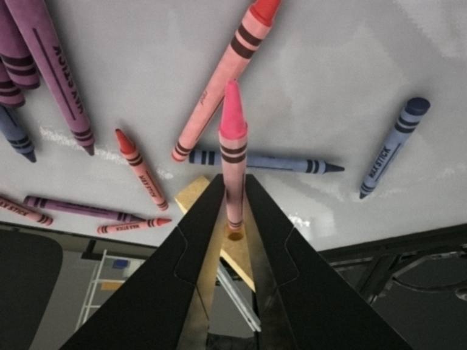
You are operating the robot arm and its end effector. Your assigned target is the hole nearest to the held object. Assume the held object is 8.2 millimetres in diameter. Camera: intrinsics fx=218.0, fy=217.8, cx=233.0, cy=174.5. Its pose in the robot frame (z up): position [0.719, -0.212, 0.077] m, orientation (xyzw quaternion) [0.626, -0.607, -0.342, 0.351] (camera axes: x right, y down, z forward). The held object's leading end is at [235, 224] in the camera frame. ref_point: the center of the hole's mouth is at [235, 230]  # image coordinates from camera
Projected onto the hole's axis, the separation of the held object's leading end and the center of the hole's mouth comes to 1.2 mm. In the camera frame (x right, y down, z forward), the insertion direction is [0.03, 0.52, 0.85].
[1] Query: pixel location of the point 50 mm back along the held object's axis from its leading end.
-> [234, 180]

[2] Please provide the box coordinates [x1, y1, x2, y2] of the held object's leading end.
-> [228, 217, 242, 231]

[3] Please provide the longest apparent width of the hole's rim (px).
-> 22 px

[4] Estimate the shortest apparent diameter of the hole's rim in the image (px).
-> 21 px

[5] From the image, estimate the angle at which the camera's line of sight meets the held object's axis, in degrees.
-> 19.3 degrees

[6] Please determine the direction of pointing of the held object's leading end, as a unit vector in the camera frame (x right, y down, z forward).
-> [0.02, 0.53, 0.85]

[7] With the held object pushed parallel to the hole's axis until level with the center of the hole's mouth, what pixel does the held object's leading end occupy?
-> [235, 225]

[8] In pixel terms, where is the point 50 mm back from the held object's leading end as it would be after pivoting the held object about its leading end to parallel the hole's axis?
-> [233, 182]

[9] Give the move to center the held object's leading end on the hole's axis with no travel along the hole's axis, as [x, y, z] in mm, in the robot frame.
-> [0.0, 0.3, 3.0]

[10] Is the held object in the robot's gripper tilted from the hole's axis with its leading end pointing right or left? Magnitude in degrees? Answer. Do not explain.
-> left, 0.8 degrees

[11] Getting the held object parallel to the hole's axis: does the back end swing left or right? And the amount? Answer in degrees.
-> left, 0.8 degrees

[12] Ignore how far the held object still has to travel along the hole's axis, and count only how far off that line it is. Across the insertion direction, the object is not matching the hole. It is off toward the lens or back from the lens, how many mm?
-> Back from the lens, 3.0 mm.

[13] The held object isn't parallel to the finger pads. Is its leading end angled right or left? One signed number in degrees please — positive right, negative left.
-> 1.4

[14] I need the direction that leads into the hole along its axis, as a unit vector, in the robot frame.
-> [-1.00, -0.06, 0.00]

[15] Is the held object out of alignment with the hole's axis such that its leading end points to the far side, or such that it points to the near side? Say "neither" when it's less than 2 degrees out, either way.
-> neither
